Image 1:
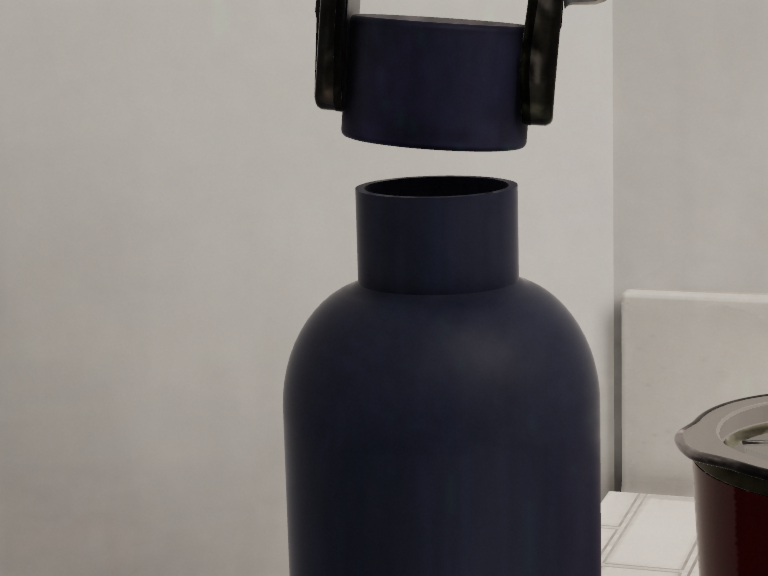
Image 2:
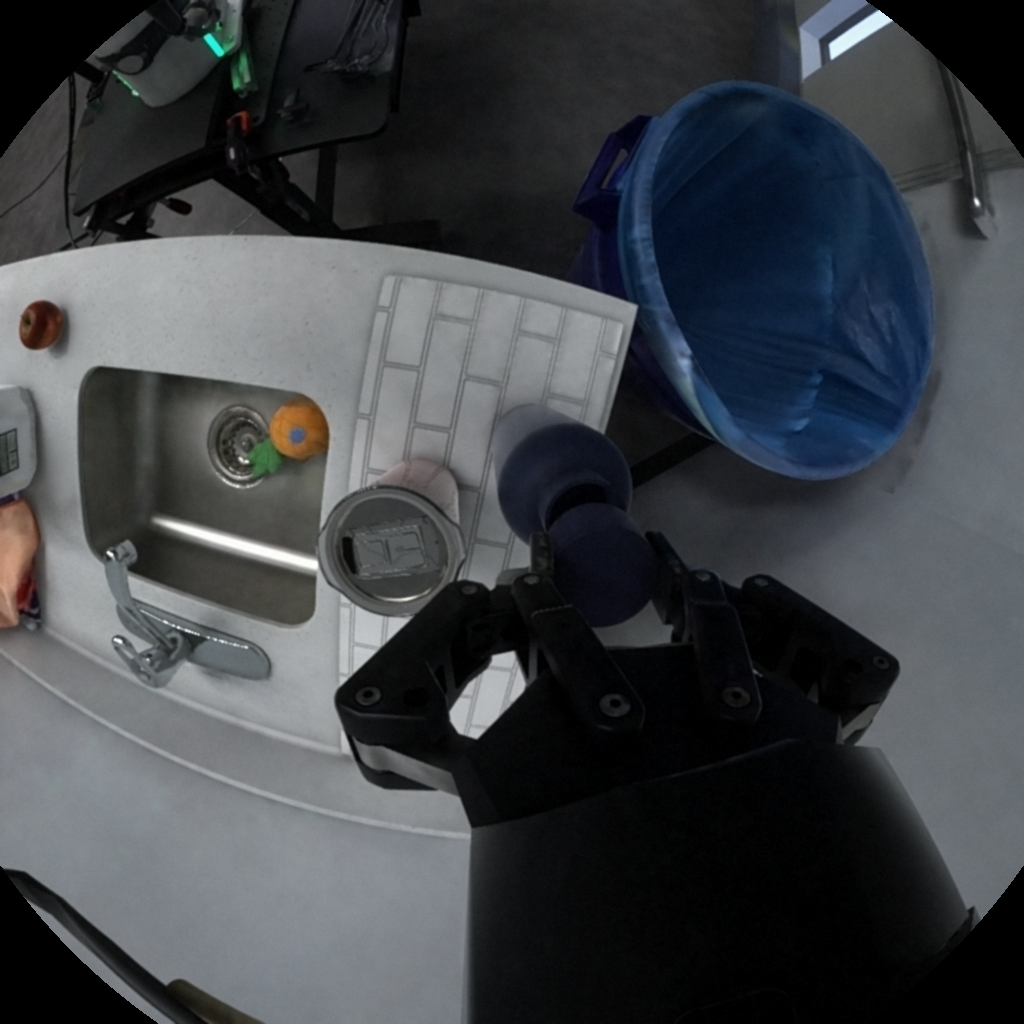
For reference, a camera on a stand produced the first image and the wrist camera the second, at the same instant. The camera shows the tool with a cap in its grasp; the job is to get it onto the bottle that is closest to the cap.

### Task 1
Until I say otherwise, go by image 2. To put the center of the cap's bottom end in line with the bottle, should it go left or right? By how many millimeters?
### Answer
left, 1 mm
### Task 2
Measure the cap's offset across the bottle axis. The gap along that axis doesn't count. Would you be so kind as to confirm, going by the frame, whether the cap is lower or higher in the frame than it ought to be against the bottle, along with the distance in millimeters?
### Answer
Lower, 10 mm
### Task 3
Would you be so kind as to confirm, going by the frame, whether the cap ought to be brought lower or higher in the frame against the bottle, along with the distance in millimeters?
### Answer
Higher, 10 mm
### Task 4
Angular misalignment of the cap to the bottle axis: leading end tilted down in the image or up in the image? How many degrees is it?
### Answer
up, 1 degree
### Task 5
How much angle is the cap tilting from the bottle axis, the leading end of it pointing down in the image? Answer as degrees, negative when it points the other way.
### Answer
-1
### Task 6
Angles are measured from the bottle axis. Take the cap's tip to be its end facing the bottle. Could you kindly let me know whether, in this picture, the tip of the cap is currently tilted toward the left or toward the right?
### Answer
The tip is tilted toward the right.
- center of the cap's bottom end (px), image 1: (433, 141)
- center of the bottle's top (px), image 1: (436, 186)
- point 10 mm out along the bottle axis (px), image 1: (435, 141)
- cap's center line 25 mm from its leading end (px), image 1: (441, 31)
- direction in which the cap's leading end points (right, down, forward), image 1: [-0.06, 0.98, 0.17]
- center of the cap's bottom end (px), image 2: (592, 550)
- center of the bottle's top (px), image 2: (586, 520)
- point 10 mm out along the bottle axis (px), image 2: (592, 528)
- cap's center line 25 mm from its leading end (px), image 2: (603, 578)
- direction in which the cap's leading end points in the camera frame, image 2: [0.02, -0.33, 0.94]
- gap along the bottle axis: 9 mm
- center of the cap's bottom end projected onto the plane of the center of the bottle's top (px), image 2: (587, 542)
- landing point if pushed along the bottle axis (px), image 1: (434, 180)
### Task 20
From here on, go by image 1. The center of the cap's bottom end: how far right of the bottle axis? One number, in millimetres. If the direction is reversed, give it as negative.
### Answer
0
